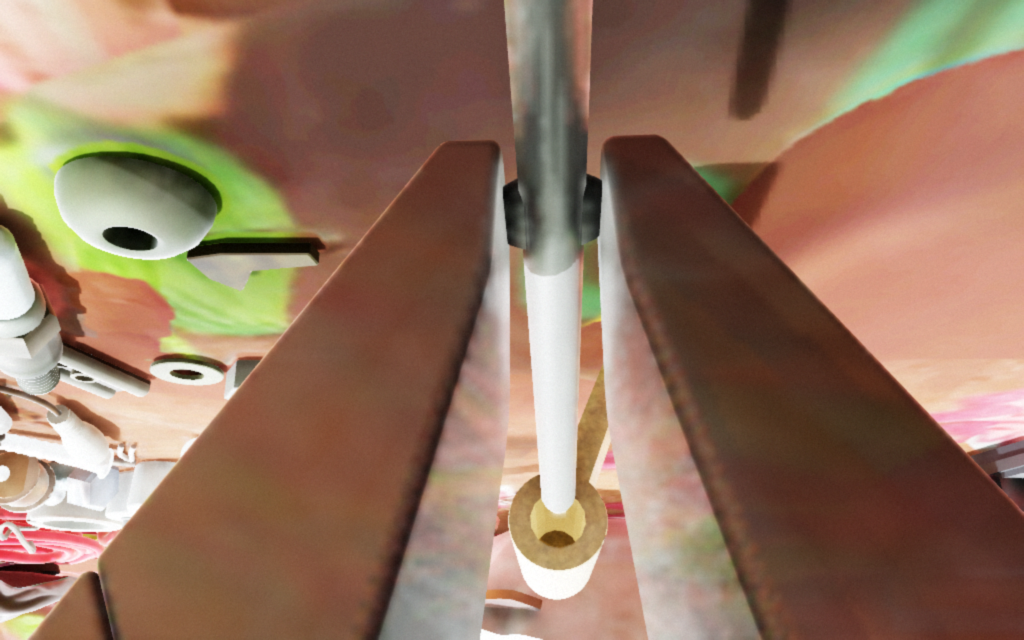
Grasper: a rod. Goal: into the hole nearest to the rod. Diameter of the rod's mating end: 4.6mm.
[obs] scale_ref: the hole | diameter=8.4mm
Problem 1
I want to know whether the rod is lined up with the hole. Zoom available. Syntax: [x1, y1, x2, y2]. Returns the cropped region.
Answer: [470, 420, 650, 600]
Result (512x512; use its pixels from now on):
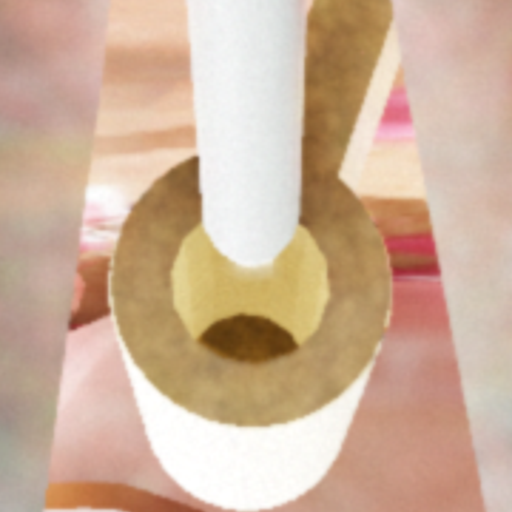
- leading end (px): (251, 239)
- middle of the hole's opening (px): (250, 283)
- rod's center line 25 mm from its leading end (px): (247, 48)
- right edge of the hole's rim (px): (329, 282)
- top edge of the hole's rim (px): (248, 204)
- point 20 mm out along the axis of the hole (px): (252, 211)
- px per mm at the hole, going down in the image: 19.1
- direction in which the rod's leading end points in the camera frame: [0.05, 0.49, 0.87]

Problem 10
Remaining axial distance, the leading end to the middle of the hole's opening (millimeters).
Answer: Can't tell exactly when looking along the axis: roughly 10 to 25 mm. A look from the side would settle it.
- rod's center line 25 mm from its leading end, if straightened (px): (255, 123)
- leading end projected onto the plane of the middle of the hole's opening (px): (249, 282)
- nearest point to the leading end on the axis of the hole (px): (251, 240)

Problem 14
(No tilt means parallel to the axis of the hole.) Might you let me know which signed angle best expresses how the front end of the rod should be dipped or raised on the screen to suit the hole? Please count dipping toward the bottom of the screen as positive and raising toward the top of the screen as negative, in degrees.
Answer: -7°

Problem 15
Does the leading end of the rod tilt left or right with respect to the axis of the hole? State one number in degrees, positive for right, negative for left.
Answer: +1
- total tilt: 7°
